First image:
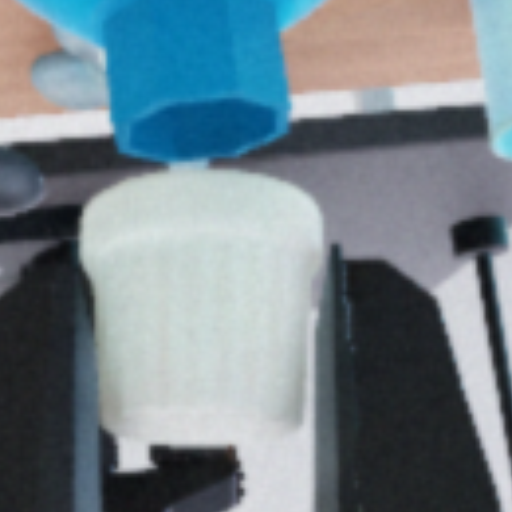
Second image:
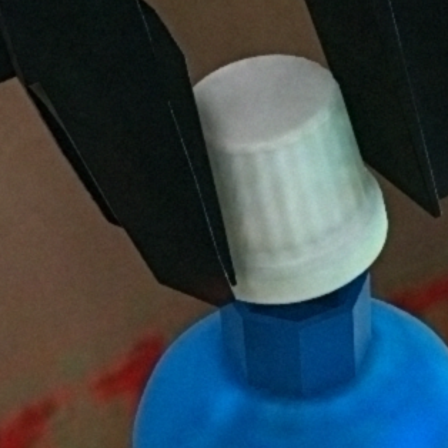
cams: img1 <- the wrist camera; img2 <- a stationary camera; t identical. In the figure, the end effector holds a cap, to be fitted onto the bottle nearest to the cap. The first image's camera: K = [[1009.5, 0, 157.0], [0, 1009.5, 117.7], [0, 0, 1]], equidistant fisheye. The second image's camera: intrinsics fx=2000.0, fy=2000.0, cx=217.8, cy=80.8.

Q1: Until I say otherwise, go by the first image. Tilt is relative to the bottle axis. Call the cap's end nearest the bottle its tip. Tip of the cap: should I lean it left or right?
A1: Left.
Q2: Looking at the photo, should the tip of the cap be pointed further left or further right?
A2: It should be pointed further left.
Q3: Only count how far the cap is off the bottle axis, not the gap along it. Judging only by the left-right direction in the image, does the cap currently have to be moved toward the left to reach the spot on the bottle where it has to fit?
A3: No
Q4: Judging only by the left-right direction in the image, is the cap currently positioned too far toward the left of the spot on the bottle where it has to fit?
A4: Yes
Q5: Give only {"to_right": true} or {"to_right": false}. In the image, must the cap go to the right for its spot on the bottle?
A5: {"to_right": true}
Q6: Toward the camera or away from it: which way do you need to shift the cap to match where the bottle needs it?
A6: Toward
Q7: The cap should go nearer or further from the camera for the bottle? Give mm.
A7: Nearer, 3 mm.
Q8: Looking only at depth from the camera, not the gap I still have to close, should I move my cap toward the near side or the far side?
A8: Toward the near side.
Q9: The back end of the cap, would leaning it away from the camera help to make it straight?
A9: Yes
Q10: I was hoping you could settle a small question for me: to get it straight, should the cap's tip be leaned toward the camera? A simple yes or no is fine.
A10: Yes
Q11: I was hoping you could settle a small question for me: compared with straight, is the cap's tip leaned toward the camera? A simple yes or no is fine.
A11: No
